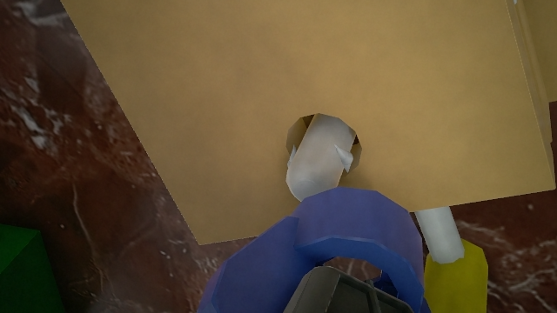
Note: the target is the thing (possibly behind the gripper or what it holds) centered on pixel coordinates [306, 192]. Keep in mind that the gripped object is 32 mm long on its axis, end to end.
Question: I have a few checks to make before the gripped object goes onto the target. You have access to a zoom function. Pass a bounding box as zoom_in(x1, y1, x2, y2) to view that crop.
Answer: zoom_in(210, 43, 480, 313)
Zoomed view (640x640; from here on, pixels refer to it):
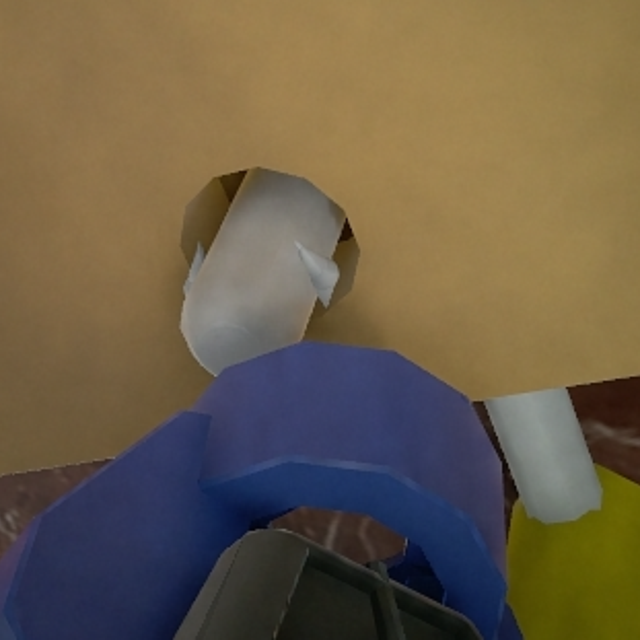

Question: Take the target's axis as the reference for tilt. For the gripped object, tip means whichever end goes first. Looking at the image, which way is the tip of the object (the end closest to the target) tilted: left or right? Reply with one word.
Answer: left

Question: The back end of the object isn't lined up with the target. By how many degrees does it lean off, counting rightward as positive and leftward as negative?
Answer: +7°

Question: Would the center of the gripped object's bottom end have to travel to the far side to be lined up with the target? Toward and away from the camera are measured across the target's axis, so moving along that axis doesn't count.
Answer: Yes

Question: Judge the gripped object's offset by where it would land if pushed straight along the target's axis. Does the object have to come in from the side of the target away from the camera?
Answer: No

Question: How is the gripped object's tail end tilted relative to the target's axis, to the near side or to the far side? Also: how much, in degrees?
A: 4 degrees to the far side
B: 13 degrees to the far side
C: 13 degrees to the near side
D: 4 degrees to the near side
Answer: D

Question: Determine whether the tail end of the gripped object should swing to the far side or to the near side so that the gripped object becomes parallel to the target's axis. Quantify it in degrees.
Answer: Far side, 4 degrees
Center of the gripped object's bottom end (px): [334, 472]
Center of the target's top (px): [229, 353]
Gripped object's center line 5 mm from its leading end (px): [329, 522]
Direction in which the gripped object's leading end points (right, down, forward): [0.15, -0.52, 0.84]
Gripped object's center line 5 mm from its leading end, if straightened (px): [318, 523]
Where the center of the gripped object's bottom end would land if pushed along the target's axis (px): [364, 372]
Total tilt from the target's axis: 8 degrees
